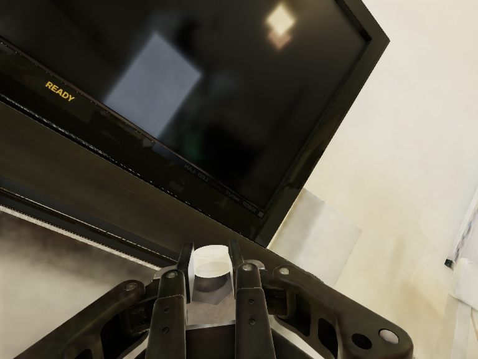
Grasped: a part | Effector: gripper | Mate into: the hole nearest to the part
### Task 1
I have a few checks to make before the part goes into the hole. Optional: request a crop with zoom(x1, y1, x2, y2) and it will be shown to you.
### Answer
zoom(170, 240, 270, 340)
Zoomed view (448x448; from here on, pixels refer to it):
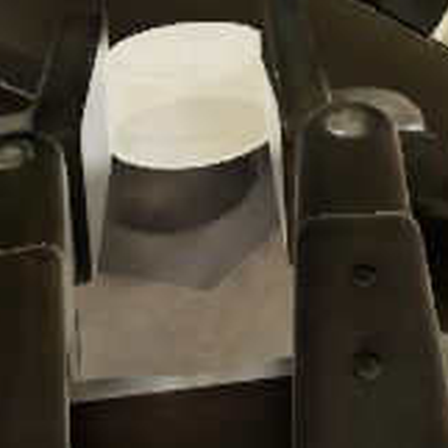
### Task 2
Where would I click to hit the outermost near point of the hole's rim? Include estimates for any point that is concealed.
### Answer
x=176, y=232
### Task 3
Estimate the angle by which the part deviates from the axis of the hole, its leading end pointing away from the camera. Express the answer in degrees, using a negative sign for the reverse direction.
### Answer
-19
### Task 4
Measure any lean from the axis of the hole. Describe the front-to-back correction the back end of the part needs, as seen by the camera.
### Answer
Leaning toward the camera
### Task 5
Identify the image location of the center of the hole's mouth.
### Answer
x=173, y=160
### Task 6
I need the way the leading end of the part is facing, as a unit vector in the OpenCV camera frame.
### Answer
[0.06, 1.00, 0.02]
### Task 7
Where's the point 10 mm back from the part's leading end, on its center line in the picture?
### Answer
x=188, y=65
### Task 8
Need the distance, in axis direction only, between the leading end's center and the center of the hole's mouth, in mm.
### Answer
8.1 mm
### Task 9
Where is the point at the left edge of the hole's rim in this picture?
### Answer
x=82, y=171
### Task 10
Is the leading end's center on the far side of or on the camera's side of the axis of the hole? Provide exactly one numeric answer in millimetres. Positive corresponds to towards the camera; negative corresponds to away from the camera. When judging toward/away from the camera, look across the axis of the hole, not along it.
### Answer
2.5
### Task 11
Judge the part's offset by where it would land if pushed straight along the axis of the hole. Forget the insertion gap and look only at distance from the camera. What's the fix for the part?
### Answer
Move it away from the camera.
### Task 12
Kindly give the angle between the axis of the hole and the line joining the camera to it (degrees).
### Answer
47°
